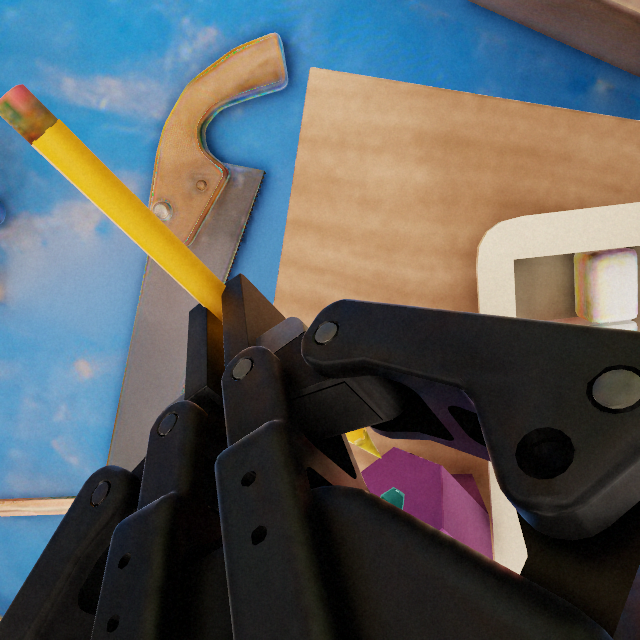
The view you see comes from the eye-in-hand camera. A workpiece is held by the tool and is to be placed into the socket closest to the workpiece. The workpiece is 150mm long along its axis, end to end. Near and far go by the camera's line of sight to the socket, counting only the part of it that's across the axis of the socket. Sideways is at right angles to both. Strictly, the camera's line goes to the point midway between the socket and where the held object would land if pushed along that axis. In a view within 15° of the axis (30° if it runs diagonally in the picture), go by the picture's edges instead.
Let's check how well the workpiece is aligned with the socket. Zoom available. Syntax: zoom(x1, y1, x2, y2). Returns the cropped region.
zoom(310, 420, 440, 550)
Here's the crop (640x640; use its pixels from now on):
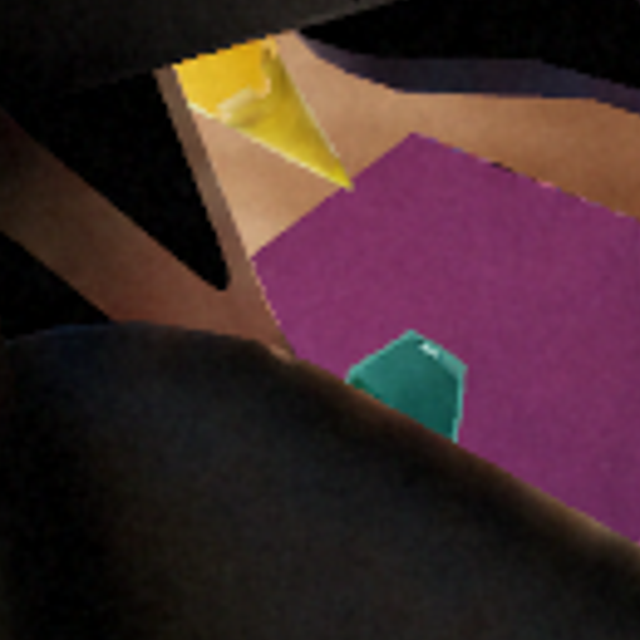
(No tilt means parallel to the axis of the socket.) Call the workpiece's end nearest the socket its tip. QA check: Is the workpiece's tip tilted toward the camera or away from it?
The tip is tilted 2° toward the camera.
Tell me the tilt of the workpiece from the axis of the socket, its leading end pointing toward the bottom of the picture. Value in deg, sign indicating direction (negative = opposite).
+1
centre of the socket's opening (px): (401, 405)
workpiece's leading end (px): (350, 186)
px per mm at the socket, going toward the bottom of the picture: 13.6
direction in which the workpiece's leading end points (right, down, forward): [0.57, 0.63, 0.53]
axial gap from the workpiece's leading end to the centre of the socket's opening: 16 mm
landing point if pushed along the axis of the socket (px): (452, 281)
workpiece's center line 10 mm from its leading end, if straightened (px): (280, 121)
